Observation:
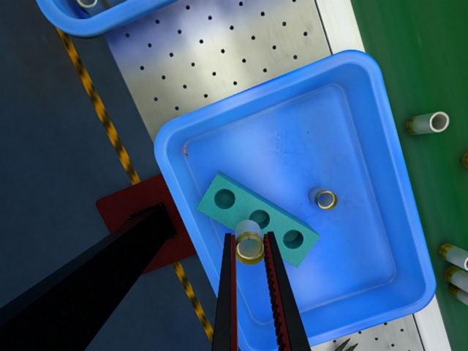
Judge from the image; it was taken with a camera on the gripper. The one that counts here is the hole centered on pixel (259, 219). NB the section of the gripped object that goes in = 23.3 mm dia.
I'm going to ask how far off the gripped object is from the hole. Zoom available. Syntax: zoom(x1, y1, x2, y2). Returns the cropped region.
zoom(200, 180, 300, 280)
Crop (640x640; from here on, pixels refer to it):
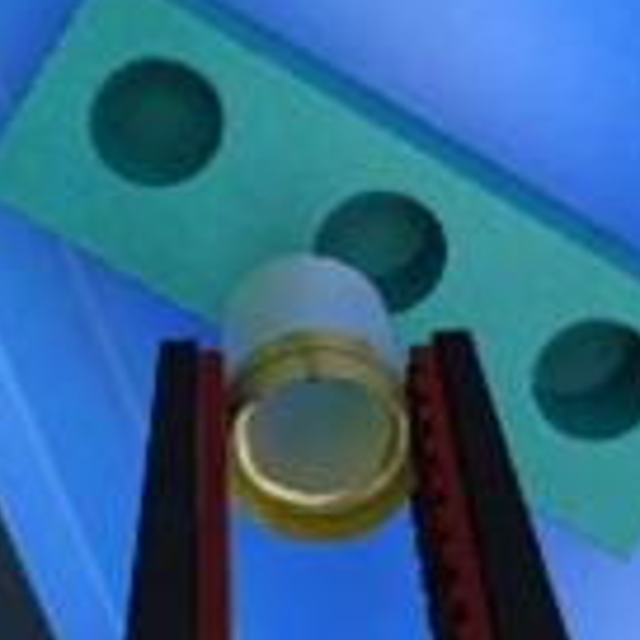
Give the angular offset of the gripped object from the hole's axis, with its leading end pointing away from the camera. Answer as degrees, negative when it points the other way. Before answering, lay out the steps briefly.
If it were straight, the gripped object would be seen about 25° from end-on
It's seen about 31° from end-on
Its back end leans 31 - 25 = 6° farther from the camera, so its leading end points closer to the camera
Answer: -6
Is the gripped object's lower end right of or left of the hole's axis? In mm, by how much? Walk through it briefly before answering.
Leading end at [304, 326], hole at [380, 253]
Gap along the axis ≈ 42.7 mm
Pushed straight in, it lands at [287, 223]
Its miss has a component of 81.7 px left
Scale that way ≈ 5.6 px/mm
Offset = 81.7 / 5.6 = 14.6 mm
Answer: 14.6 mm left
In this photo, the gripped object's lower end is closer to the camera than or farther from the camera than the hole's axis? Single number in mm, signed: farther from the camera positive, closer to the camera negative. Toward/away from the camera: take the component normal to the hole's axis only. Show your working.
Leading end at [304, 326], hole at [380, 253]
Gap along the axis ≈ 42.7 mm
Pushed straight in, it lands at [287, 223]
Its miss has a component of 52.5 px closer to the camera
Scale that way ≈ 5.34 px/mm
Offset = 52.5 / 5.34 = 9.8 mm
Answer: -9.8
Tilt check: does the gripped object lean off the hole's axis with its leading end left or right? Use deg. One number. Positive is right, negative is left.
2
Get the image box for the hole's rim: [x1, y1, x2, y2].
[313, 190, 446, 316]
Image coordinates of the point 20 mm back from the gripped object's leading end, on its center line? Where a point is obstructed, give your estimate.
[315, 410]
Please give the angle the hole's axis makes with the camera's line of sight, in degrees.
23
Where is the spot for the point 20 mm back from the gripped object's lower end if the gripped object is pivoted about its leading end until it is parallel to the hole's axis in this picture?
[316, 395]
